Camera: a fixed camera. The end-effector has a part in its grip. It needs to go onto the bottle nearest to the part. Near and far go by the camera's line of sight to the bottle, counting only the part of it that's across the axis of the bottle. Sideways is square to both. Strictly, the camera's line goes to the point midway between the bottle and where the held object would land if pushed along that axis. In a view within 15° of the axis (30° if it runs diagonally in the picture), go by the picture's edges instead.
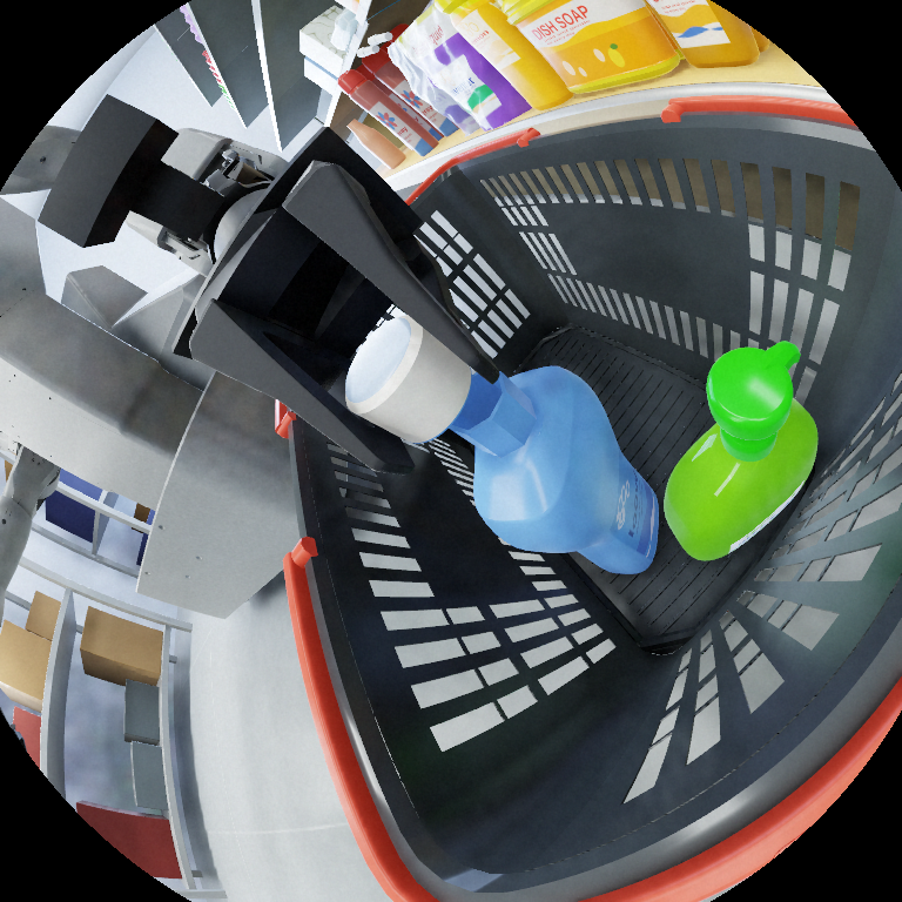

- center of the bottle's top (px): (474, 399)
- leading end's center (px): (432, 396)
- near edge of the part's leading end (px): (458, 417)
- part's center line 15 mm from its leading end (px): (394, 370)
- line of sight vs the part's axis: 54°
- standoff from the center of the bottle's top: 14 mm
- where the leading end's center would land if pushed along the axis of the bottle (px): (462, 418)
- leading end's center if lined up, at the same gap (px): (444, 376)
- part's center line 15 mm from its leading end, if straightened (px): (393, 369)
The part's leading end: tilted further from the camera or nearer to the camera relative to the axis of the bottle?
further
